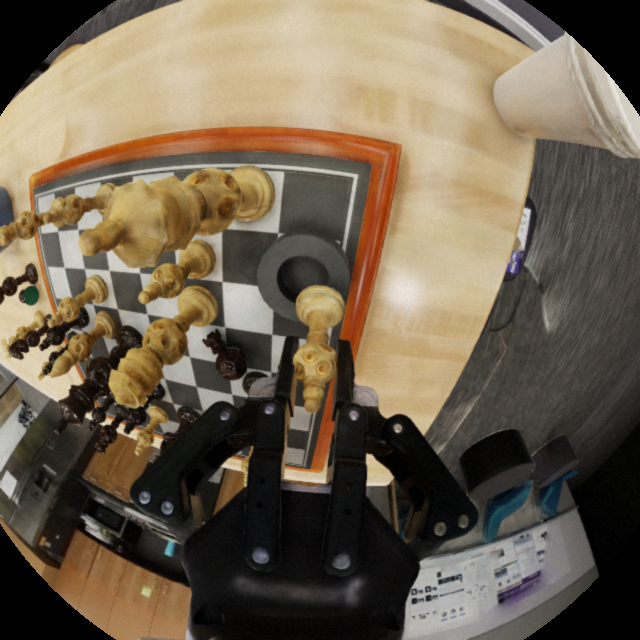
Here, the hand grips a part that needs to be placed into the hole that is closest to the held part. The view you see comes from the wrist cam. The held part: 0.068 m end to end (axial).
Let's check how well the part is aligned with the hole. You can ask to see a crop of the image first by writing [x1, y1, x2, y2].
[210, 230, 470, 490]
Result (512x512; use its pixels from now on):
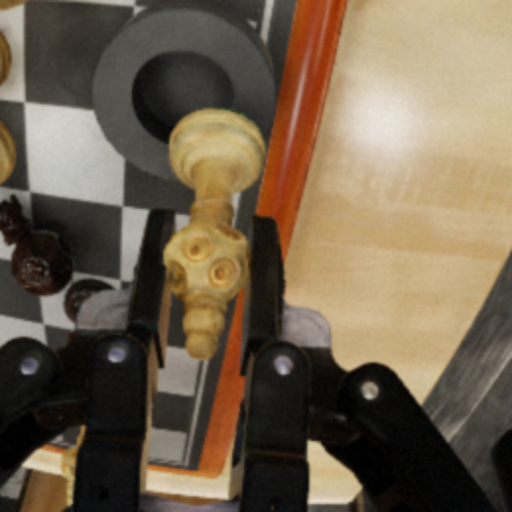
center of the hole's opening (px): [182, 100]
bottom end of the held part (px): [217, 144]
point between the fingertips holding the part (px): [211, 235]
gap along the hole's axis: 9.7 mm
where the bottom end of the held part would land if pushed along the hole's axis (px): [218, 130]

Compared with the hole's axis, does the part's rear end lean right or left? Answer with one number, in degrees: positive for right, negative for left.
3

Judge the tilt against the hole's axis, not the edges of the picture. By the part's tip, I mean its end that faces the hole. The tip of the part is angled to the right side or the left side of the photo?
It is angled to the left side.

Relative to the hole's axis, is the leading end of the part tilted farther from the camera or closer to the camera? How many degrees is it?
closer, 15°

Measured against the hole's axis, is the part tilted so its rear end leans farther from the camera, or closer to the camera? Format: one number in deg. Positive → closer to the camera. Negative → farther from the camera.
-15

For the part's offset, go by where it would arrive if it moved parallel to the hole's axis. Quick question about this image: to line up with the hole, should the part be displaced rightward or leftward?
It should be displaced leftward.

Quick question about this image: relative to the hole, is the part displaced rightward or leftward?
It's displaced rightward.

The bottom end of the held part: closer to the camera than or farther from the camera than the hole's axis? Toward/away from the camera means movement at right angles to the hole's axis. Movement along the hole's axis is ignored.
farther

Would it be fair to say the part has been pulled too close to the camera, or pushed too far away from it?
pushed
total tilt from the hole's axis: 16°
